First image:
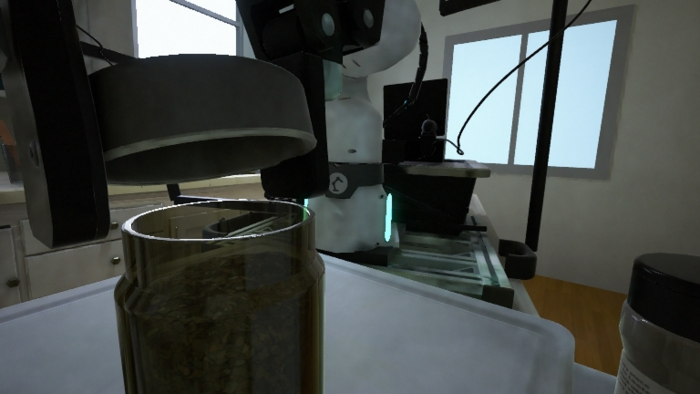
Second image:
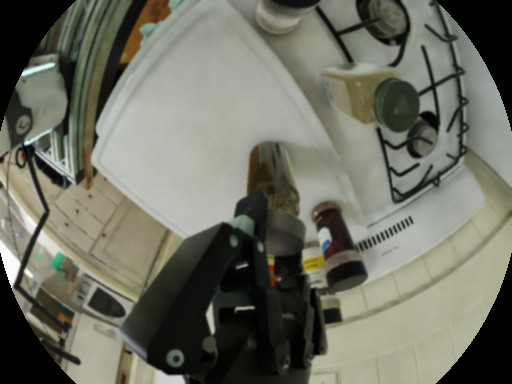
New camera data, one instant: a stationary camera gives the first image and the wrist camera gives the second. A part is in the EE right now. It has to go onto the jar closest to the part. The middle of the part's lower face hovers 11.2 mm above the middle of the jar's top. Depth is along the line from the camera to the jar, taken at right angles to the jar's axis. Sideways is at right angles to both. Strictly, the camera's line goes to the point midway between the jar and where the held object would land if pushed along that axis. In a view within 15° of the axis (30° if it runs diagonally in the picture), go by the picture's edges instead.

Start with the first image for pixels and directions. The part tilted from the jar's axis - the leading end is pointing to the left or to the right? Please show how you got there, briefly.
Leading end at (214, 164)
10 mm back along its center line: (204, 119)
If it were straight, that would be at (211, 117)
The difference has a component of 7.5 px to the left
At about 5.13 px/mm, that's 7.5 / 5.13 = 1.5 mm
Its back end leans asin(1.5 / 10) = 9° that way, so its leading end points to the right
Answer: Right
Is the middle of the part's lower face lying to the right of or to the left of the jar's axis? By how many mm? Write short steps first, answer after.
Leading end at (214, 164), jar at (227, 214)
Gap along the axis ≈ 11.2 mm
Pushed straight on, it lands at (217, 215)
Its miss has a component of 10.5 px to the left
Scale that way ≈ 4.84 px/mm
Offset = 10.5 / 4.84 = 2.2 mm
Answer: Left, 2.2 mm
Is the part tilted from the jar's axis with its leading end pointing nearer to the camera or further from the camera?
Nearer
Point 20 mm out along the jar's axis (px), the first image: (223, 123)
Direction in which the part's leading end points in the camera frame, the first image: [0.21, 0.98, 0.00]
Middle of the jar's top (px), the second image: (274, 213)
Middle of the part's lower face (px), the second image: (275, 227)
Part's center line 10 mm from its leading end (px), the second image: (272, 239)
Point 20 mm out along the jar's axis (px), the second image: (276, 235)
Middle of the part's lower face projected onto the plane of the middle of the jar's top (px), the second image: (274, 215)
